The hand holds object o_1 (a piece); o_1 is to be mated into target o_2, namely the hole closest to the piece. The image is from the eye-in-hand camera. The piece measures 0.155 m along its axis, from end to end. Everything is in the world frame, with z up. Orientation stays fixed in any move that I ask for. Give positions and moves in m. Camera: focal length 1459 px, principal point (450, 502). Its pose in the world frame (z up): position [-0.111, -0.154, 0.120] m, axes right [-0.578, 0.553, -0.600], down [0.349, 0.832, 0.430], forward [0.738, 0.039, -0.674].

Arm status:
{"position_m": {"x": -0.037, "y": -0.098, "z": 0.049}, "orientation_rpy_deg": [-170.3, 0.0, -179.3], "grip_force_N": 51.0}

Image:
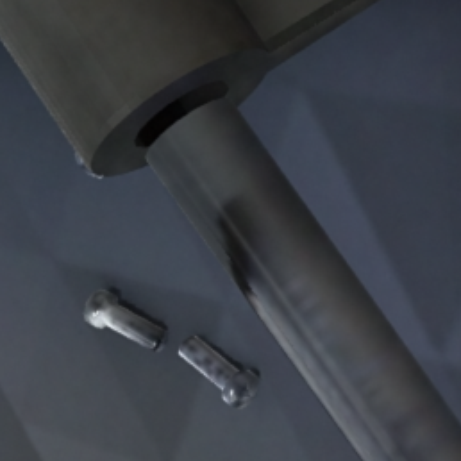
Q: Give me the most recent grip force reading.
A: 51.0 N
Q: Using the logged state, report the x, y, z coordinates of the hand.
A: {"x": -0.037, "y": -0.098, "z": 0.049}
